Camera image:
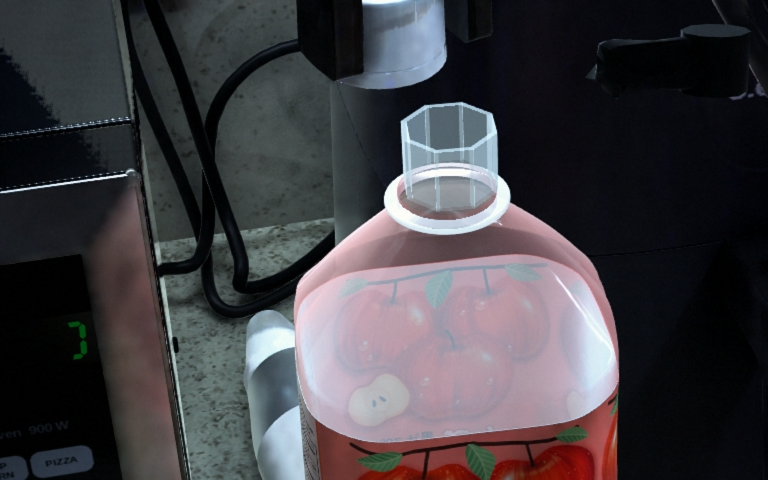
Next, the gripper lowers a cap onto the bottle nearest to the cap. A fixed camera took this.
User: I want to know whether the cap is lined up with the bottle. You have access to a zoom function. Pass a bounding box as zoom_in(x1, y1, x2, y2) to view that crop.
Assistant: zoom_in(240, 0, 590, 350)
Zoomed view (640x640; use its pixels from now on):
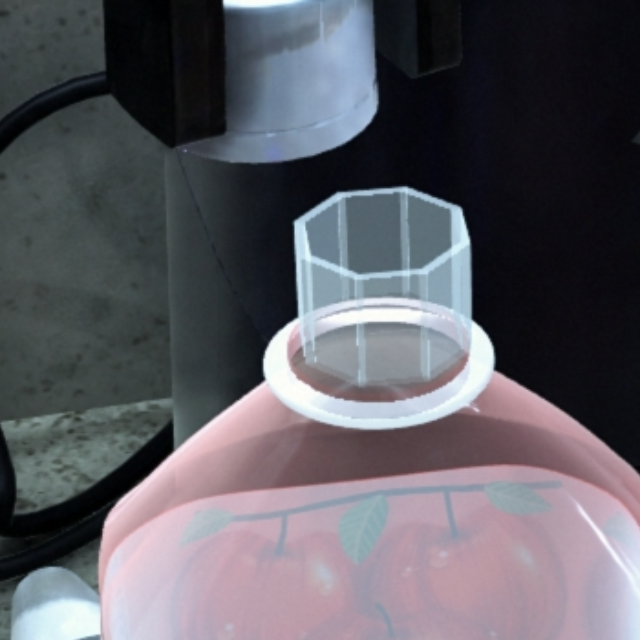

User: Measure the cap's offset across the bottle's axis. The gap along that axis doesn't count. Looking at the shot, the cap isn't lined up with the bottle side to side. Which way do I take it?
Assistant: Right

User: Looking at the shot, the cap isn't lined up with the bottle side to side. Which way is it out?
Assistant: Left

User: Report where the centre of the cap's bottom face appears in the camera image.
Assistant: [263, 107]

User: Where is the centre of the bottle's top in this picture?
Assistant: [382, 232]

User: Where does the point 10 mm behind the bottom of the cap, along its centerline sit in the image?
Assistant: [260, 42]

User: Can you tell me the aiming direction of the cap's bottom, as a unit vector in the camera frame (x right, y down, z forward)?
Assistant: [0.04, 0.82, 0.57]

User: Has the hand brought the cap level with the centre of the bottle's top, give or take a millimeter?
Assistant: No

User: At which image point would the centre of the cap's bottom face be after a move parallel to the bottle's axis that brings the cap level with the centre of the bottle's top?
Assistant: [270, 237]

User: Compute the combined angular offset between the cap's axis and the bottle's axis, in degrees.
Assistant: 0
